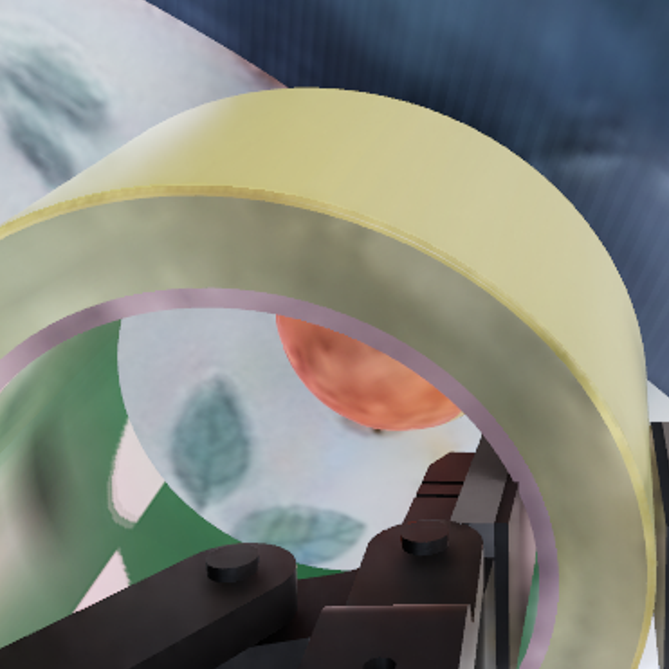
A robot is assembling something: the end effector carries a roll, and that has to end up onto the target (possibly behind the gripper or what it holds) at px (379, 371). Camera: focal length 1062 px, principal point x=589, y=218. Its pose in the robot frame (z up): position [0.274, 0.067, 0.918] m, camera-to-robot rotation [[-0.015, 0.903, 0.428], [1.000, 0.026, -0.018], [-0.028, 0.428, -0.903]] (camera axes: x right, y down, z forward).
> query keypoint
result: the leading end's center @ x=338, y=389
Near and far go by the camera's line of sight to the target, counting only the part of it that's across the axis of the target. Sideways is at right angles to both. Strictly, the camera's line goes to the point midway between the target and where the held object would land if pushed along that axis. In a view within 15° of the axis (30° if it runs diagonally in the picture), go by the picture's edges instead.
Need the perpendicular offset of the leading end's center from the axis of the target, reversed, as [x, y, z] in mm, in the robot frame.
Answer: [0.6, 5.6, 0.0]
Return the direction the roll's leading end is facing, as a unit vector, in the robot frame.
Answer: [0.09, 0.00, -1.00]
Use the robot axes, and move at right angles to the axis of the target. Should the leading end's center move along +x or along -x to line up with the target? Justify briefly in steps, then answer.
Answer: Move right ≈ 5.5 mm, along [0.38, 0.93, 0.00]
Move to the far side ≈ -1.6 mm, along [0.93, -0.38, 0.00]
x: 5.5 × 0.38 + -1.6 × 0.93 = 0.6 mm
So: +x
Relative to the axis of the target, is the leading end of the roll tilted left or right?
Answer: Right
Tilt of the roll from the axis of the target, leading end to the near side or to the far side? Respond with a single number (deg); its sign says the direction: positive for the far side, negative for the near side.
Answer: +5
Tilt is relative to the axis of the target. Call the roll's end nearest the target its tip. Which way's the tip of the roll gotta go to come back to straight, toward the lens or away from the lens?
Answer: Toward
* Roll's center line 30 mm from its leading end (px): x=286, y=493
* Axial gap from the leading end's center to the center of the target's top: 6.5 mm
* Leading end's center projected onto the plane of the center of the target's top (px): x=347, y=367
